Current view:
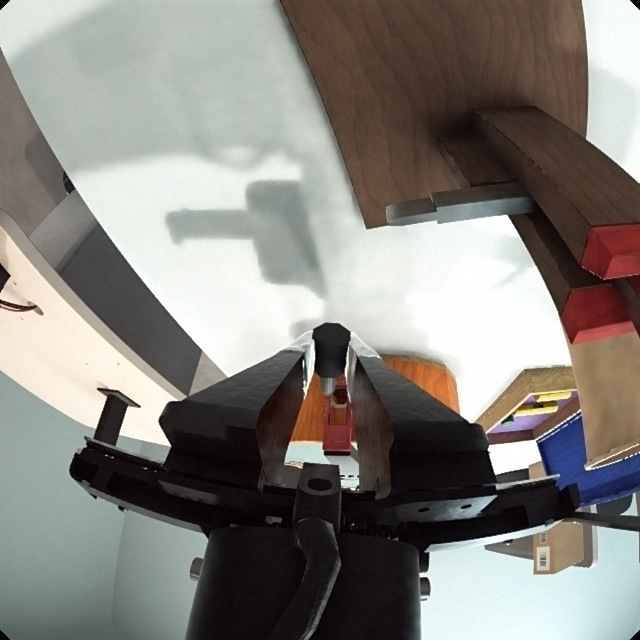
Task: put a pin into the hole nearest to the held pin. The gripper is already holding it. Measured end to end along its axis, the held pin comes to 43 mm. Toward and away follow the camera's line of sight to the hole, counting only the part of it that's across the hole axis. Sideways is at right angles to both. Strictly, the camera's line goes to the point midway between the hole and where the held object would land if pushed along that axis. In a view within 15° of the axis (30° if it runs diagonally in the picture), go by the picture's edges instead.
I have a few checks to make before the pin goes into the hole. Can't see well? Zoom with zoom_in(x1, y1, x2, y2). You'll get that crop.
zoom_in(280, 350, 380, 450)
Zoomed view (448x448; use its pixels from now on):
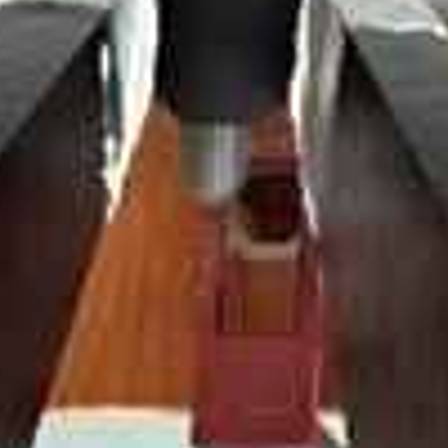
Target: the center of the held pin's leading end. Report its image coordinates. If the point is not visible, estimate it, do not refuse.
(210, 188)
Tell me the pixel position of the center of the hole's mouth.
(263, 247)
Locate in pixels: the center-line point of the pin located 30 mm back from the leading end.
(224, 16)
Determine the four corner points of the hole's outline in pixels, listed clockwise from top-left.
(232, 166), (304, 163), (296, 332), (219, 333)
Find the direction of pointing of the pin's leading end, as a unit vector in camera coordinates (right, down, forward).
[-0.03, 0.76, 0.64]
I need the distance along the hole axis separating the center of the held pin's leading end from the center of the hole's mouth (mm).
22.9 mm
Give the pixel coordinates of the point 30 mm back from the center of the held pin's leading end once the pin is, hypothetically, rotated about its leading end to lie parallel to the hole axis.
(141, 66)
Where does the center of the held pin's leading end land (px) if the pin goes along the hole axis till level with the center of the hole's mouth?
(250, 258)
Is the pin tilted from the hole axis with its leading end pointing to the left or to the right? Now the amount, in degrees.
left, 19 degrees
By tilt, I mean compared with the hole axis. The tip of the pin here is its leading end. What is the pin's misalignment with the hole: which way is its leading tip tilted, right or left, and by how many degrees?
Left, 19 degrees
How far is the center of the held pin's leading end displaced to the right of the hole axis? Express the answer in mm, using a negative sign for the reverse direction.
-2.2
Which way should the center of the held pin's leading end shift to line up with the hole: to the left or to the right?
right
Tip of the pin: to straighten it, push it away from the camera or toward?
Away
